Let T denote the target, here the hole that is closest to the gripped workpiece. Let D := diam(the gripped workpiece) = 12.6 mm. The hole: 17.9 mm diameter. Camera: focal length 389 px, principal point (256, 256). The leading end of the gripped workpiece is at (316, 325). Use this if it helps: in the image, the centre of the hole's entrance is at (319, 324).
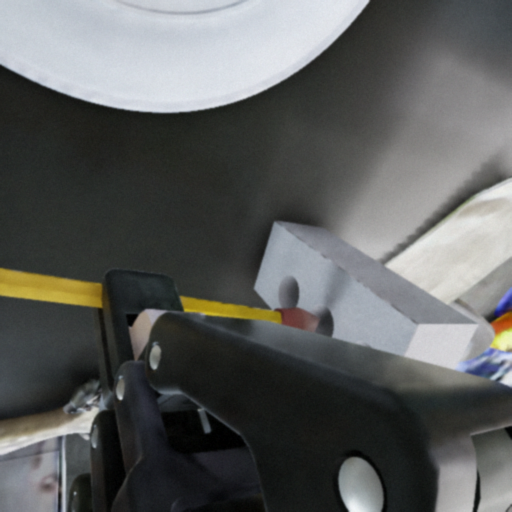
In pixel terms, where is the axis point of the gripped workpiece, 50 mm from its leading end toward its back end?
(212, 311)
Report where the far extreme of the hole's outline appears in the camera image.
(307, 324)
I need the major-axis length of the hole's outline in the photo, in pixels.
42 px
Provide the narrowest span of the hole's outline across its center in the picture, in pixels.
27 px
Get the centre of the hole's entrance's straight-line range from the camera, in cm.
17.1 cm
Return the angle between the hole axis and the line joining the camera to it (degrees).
51°
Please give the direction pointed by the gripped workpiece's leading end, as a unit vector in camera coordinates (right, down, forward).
[0.82, 0.20, 0.54]
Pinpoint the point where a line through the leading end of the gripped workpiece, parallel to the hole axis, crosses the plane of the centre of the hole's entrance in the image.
(320, 325)
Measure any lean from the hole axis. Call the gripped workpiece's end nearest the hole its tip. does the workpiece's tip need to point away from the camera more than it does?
no
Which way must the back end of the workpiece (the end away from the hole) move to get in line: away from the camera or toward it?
Away from the camera
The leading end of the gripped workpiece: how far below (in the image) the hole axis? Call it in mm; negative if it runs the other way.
0
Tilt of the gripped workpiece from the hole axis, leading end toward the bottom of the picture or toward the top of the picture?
down
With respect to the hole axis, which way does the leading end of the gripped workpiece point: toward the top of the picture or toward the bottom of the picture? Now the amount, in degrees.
down, 6°
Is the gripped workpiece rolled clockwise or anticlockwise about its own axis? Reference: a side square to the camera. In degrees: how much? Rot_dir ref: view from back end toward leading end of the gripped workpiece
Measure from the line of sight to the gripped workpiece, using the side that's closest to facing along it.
clockwise, 28°
